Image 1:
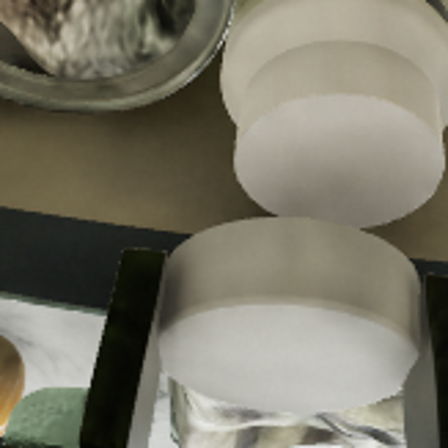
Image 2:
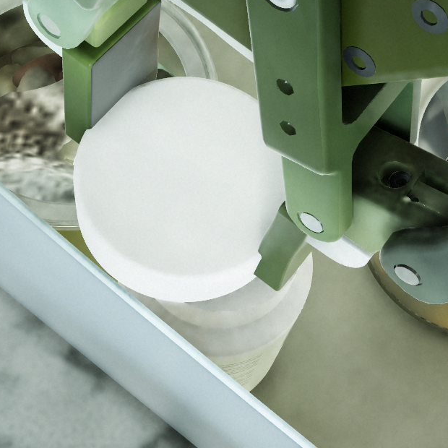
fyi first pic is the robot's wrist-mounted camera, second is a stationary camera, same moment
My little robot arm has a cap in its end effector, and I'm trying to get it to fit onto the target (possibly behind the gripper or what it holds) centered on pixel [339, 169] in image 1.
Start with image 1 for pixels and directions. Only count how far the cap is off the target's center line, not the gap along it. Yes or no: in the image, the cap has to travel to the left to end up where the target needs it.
No
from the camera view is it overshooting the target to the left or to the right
to the left
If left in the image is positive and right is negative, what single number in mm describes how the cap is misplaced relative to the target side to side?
+7.9 mm
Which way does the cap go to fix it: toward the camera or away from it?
Toward the camera, 7.5 mm.
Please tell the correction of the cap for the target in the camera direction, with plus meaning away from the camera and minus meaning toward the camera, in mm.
-7.5 mm
